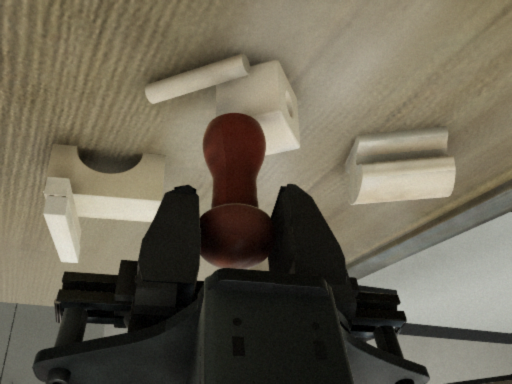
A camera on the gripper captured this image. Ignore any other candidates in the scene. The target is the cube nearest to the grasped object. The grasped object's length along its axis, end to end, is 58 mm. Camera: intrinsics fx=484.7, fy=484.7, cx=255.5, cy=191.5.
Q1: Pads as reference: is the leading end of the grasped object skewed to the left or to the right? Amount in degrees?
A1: left, 1°

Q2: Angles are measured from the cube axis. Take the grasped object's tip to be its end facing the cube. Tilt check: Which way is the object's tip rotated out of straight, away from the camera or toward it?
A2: The tip is rotated 8° away from the camera.

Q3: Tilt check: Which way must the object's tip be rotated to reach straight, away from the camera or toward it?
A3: The tip must be rotated 8° toward the camera.

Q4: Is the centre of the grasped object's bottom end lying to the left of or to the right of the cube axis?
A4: left

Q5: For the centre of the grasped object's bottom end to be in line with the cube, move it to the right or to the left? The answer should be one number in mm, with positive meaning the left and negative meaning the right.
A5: -10.4

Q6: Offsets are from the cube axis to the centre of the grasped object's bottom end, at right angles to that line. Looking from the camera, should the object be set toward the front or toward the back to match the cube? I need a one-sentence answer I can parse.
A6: It should be set toward the back.

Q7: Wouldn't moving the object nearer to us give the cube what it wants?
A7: No

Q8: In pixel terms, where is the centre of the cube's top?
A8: (259, 139)

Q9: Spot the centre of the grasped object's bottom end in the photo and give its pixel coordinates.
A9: (234, 131)

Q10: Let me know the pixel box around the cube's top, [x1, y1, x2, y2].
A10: [214, 112, 301, 162]

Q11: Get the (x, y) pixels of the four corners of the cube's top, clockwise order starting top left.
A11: (214, 127), (280, 112), (301, 149), (241, 162)

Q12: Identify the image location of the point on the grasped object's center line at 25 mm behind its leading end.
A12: (234, 182)

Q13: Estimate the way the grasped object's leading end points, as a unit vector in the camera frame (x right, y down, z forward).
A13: [-0.03, -0.82, 0.58]

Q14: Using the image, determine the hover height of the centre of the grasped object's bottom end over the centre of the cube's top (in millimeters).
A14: 6.6 mm

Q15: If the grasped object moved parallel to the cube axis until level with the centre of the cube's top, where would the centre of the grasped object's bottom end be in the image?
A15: (234, 118)

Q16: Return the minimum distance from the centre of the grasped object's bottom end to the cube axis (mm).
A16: 18.6 mm
